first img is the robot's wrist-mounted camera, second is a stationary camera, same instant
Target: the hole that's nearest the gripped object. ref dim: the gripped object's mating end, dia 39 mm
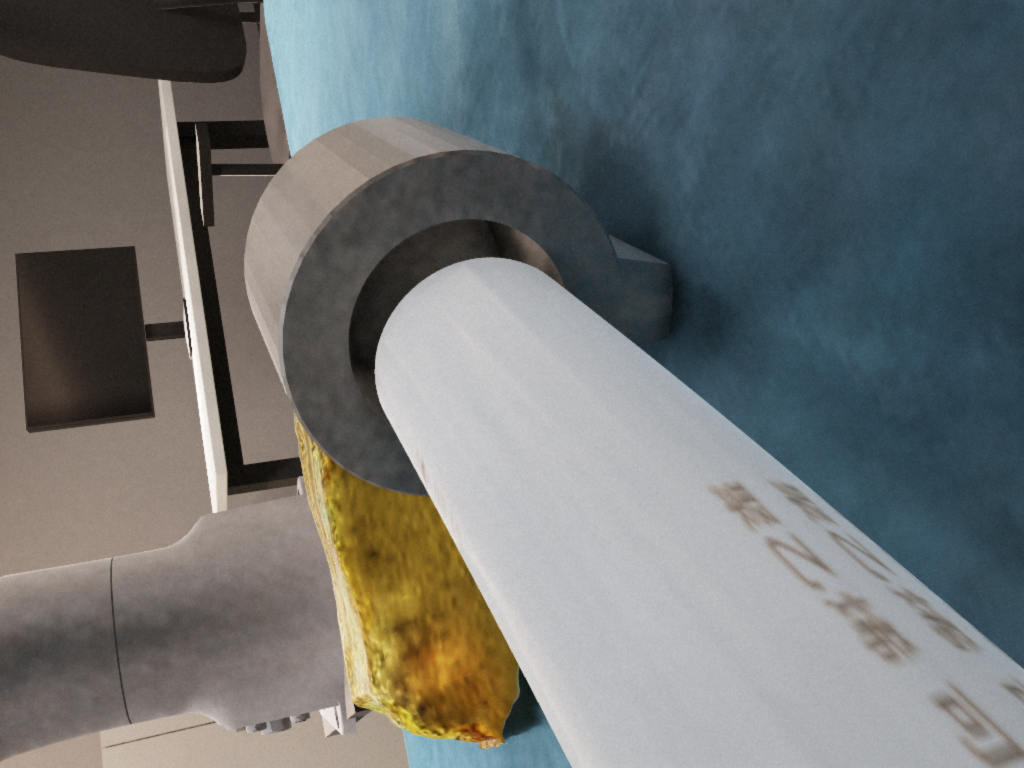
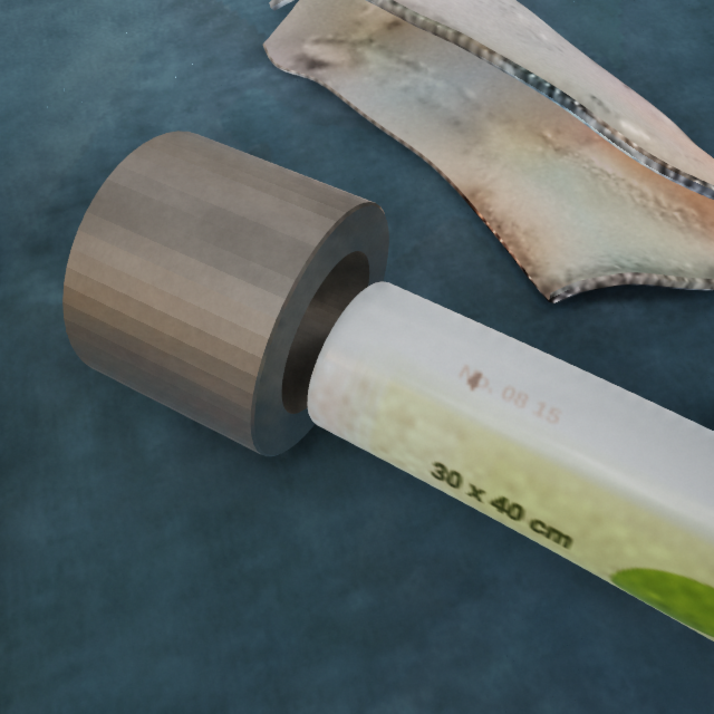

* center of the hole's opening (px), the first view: [463, 335]
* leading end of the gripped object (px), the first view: [477, 357]
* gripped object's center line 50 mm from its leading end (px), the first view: [593, 501]
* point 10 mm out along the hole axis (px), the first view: [481, 353]
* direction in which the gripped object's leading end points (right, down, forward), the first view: [-0.34, -0.41, 0.84]
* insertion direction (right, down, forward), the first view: [-0.36, -0.36, 0.86]
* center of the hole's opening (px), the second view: [328, 333]
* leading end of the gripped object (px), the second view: [347, 351]
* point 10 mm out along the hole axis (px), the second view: [364, 349]
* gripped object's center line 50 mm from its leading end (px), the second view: [537, 447]
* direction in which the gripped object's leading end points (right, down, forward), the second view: [-0.85, -0.43, 0.30]
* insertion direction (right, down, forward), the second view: [-0.88, -0.40, 0.26]
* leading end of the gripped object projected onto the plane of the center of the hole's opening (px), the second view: [324, 340]
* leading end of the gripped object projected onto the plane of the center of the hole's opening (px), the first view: [466, 345]

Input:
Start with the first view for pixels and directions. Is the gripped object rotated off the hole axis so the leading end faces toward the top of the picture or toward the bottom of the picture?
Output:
up

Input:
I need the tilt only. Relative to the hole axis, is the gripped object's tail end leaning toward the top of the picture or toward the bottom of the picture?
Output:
down

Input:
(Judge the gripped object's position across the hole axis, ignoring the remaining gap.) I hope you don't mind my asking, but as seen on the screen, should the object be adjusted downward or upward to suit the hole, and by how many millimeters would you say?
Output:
Upward, 2.0 mm

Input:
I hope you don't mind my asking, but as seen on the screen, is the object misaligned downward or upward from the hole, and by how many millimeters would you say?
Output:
Downward, 2.0 mm

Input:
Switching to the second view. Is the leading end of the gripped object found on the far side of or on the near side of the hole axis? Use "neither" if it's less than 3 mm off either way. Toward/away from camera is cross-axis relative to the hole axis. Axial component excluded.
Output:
neither
